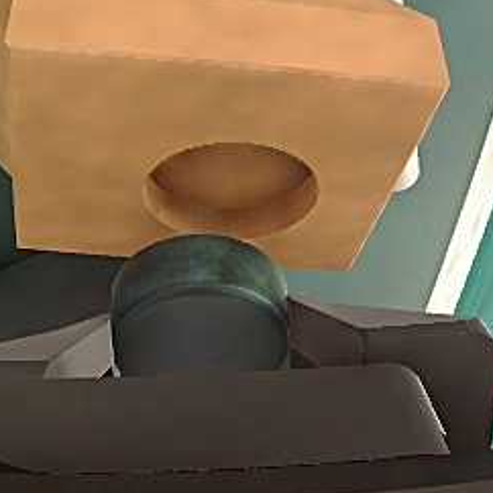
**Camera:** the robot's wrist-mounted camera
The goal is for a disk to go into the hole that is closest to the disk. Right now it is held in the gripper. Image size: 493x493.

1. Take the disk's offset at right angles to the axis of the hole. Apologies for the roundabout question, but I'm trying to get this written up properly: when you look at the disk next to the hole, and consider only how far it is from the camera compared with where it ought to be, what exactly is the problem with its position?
It's too far from the camera

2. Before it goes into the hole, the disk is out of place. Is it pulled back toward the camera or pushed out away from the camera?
Pushed out

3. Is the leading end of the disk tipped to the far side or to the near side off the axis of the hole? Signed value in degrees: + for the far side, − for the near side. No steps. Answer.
16

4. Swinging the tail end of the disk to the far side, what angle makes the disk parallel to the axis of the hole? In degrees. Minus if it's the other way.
16

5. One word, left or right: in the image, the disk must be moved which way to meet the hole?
right

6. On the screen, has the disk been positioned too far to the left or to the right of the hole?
It has been positioned too far to the left.

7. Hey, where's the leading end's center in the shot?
[199, 297]

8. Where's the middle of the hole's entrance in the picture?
[230, 195]

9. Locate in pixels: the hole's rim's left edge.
[142, 195]

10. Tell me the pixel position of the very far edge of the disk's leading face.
[201, 352]

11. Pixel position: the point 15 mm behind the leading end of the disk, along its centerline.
[200, 349]

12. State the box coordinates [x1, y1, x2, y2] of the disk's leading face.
[112, 233, 286, 352]

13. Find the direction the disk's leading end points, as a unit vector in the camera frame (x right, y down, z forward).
[-0.01, -0.58, 0.81]

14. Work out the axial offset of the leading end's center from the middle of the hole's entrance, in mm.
23.0 mm

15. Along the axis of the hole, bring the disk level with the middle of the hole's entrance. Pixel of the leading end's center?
[199, 208]

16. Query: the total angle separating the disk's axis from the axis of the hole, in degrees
17 degrees
